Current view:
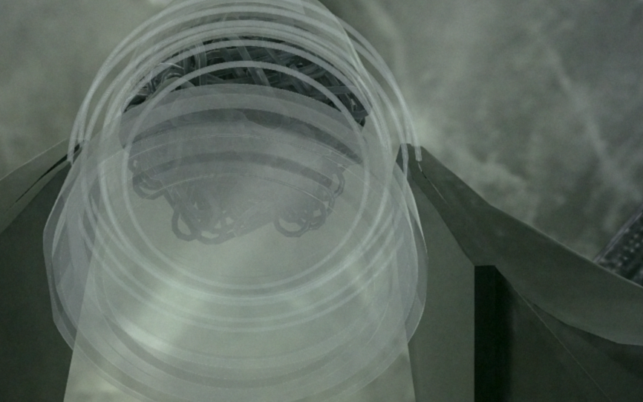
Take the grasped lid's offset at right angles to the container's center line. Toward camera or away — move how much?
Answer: 8.0 mm toward the camera.
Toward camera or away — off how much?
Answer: 8.0 mm away from the camera.
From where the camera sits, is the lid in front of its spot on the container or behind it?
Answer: behind
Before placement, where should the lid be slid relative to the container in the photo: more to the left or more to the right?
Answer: It should be slid more to the right.
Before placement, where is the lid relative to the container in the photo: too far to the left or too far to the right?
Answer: It's too far to the left.
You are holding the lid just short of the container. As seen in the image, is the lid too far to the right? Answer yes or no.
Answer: No
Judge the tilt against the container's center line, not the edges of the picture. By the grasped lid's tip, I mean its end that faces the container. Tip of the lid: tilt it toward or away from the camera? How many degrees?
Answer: Away, 10°
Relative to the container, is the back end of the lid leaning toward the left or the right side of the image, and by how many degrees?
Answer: Toward the left side, 3 degrees
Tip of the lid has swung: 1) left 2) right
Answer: 2
